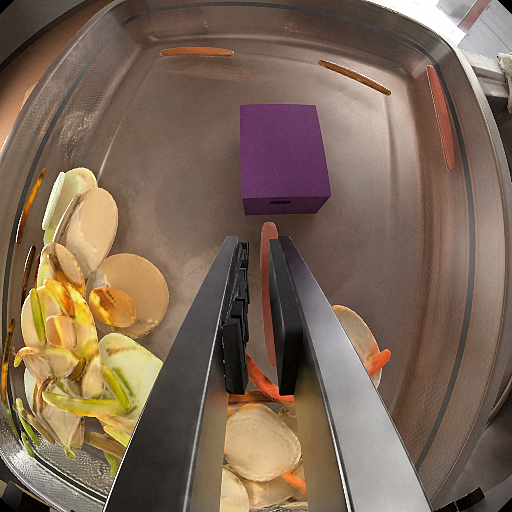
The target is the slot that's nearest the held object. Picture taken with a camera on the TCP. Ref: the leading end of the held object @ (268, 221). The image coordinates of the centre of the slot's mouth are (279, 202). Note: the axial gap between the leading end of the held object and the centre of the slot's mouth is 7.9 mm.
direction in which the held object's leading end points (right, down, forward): [-0.05, -0.99, 0.09]
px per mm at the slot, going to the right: 2.6
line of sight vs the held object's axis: 76.8°
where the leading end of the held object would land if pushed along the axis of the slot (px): (267, 201)
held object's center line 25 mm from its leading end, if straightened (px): (272, 289)
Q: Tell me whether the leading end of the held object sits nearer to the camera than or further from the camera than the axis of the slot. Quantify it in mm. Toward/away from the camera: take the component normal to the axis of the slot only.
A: 1.3 mm nearer
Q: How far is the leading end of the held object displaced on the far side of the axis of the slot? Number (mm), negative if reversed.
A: -1.3
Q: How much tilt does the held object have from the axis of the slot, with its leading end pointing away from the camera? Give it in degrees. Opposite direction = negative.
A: -1.2
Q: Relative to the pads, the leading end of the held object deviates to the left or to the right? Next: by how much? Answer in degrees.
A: 2.2° left
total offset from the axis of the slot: 4.8 mm
